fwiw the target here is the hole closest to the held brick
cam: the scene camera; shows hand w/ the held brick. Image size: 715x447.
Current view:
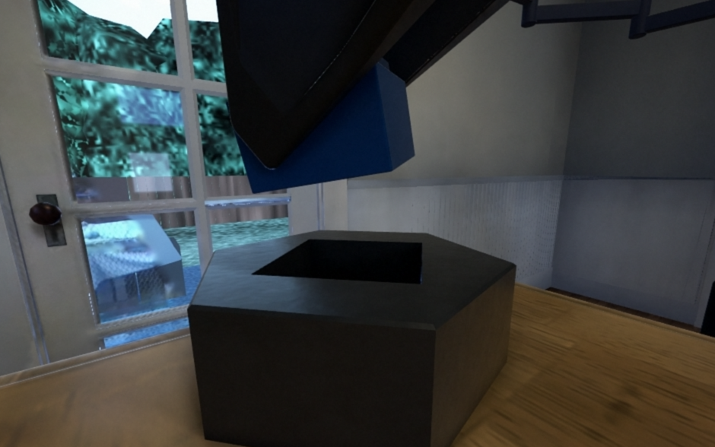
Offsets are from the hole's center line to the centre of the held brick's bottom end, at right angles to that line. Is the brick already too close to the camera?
No
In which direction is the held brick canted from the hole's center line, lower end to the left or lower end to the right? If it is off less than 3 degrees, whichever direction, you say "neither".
Right
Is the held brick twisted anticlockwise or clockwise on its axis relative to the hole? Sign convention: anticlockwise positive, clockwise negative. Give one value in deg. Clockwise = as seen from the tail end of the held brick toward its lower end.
-7
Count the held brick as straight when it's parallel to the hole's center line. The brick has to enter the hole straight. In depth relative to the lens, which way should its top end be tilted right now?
Away from the lens
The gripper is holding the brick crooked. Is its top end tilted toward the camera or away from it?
toward
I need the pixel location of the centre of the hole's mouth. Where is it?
(351, 255)
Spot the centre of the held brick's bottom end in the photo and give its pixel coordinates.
(343, 172)
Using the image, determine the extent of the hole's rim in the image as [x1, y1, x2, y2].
[250, 238, 422, 284]
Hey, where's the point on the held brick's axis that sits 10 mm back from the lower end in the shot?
(334, 131)
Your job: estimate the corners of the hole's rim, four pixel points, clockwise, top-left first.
(250, 274), (309, 238), (422, 242), (422, 284)
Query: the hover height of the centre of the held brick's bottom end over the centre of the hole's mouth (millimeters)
21.2 mm
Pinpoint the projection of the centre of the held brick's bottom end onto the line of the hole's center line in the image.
(350, 172)
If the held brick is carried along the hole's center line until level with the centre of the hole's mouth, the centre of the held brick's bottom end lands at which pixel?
(344, 254)
